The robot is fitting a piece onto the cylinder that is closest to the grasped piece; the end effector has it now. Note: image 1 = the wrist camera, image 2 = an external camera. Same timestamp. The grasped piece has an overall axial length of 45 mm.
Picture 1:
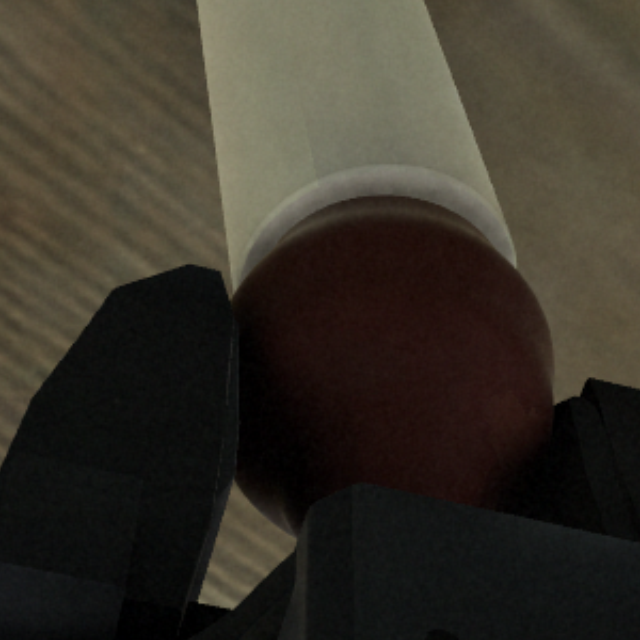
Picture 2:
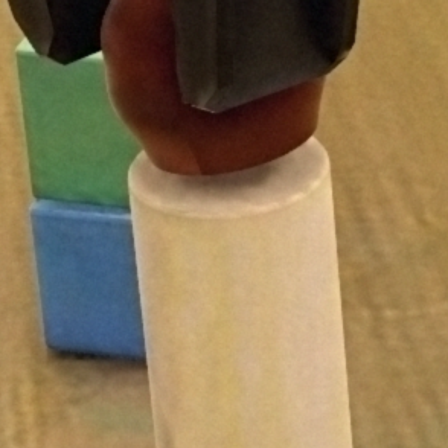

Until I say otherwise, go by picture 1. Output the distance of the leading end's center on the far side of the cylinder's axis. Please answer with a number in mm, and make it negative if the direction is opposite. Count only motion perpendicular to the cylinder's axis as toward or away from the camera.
-2
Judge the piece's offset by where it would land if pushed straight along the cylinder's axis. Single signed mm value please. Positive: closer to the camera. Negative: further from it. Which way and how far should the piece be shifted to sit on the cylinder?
-2
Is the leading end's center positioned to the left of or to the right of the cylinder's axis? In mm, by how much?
0 mm
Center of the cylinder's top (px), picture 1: [378, 294]
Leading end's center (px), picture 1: [383, 300]
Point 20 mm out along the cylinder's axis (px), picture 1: [408, 417]
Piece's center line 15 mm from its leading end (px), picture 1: [384, 396]
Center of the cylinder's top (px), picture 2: [227, 163]
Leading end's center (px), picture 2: [233, 136]
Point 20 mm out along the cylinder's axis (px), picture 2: [216, 39]
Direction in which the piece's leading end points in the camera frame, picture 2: [0.21, 0.88, 0.43]
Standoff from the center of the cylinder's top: 4 mm
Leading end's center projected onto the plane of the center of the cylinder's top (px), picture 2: [235, 158]
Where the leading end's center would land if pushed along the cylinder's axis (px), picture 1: [378, 280]
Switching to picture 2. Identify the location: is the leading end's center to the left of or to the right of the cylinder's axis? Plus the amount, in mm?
1 mm right
